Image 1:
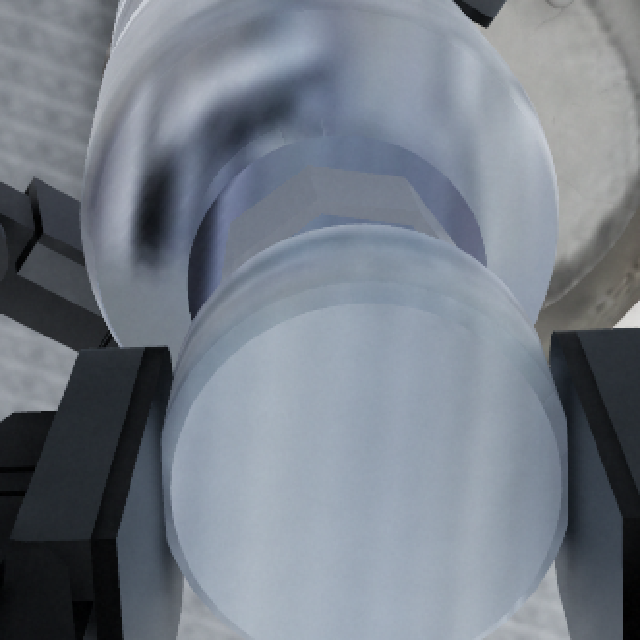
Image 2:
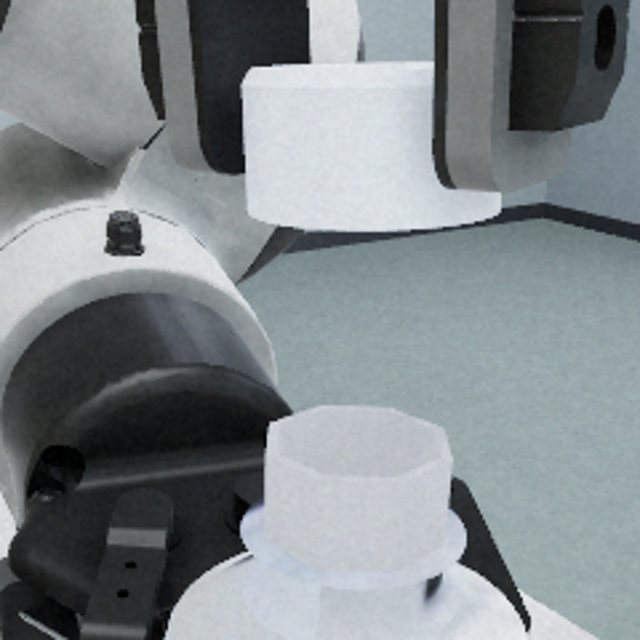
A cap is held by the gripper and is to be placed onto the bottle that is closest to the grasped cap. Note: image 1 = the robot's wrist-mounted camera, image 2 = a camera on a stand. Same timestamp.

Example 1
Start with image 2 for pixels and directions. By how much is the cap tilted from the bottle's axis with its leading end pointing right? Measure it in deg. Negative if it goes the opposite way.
3
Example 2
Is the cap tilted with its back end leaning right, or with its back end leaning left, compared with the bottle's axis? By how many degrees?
Left, 3°
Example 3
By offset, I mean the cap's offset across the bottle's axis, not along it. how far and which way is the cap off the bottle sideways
1 mm right
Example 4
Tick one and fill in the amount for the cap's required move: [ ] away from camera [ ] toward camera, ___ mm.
Toward camera, 3 mm
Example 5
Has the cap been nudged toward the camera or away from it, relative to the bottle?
Away from it
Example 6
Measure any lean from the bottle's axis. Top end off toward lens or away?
away
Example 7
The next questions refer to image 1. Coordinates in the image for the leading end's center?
(361, 407)
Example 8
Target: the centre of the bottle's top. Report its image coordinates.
(348, 324)
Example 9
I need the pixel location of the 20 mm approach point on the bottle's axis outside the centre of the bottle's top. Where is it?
(366, 399)
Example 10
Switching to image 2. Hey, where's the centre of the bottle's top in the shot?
(357, 439)
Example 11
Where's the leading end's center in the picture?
(373, 208)
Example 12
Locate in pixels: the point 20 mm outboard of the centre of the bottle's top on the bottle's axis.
(364, 294)
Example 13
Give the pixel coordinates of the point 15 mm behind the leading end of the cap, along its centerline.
(373, 80)
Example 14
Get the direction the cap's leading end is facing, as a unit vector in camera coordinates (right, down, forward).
[0.02, 0.93, 0.38]
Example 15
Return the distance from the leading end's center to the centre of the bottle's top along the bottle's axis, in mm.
30 mm
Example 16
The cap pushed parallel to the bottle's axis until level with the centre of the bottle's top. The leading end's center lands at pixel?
(362, 430)
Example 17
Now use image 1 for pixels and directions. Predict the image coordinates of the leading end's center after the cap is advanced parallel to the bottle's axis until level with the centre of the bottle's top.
(335, 293)
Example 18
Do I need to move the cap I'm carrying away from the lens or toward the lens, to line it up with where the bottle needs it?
I need to move it away from the lens.
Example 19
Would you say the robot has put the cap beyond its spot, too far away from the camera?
No
